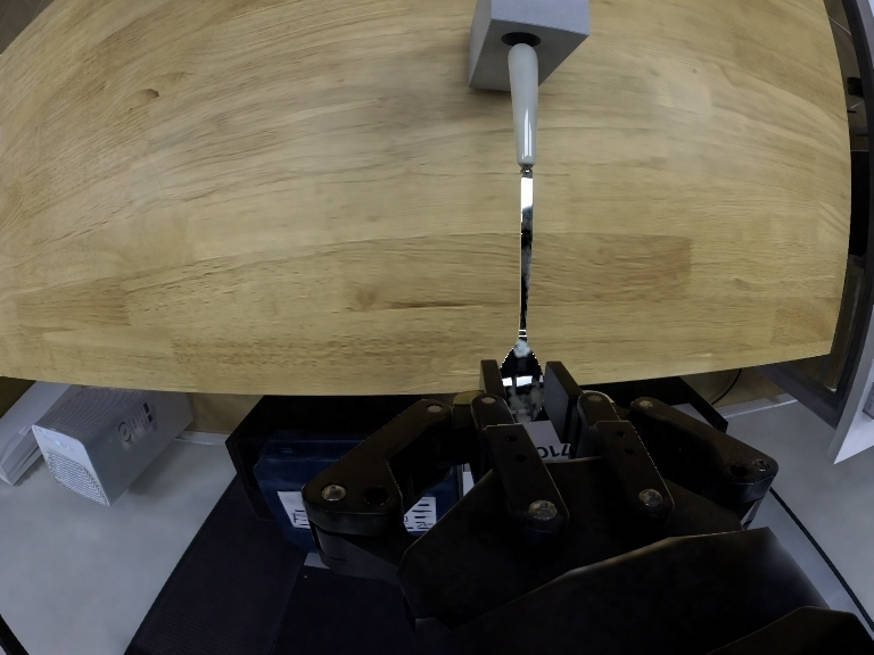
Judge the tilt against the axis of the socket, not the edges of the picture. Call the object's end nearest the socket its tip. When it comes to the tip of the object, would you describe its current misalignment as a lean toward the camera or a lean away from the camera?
Away
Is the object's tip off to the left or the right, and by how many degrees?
The left, 3°
